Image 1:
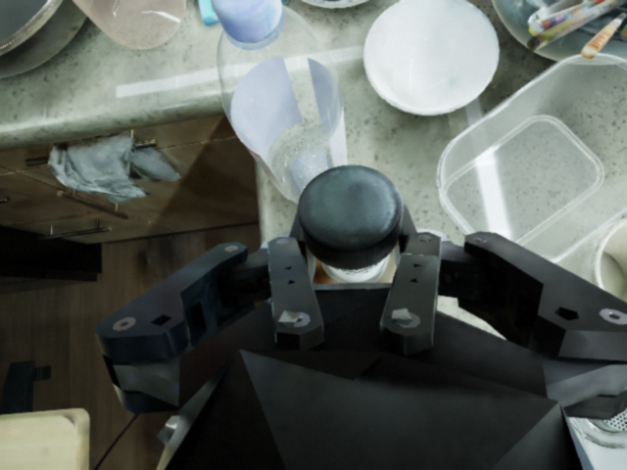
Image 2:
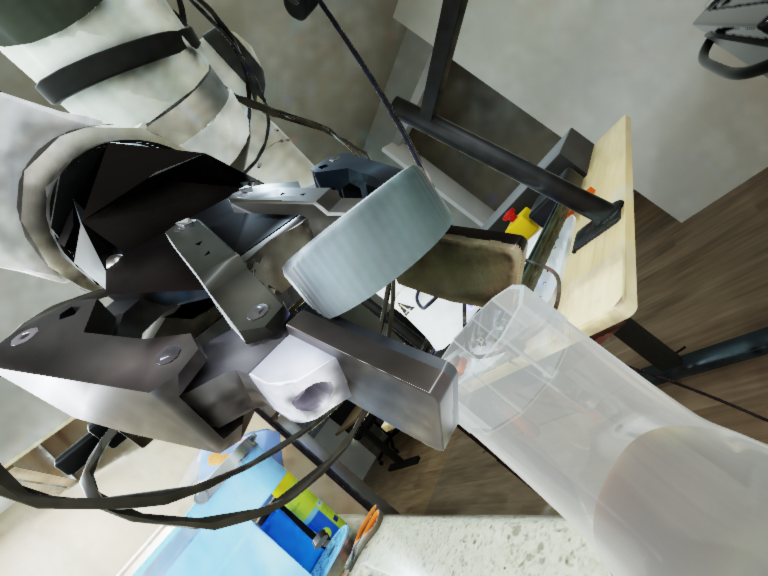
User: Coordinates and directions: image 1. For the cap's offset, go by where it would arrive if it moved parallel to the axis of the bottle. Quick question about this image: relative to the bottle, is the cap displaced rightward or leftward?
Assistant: It's displaced leftward.
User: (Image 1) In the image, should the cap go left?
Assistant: No
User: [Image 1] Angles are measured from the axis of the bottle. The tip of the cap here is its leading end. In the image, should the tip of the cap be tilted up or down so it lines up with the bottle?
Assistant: up
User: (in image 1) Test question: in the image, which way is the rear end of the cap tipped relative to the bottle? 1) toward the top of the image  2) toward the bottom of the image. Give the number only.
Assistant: 1
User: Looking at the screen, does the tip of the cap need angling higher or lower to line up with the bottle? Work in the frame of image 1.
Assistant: Higher
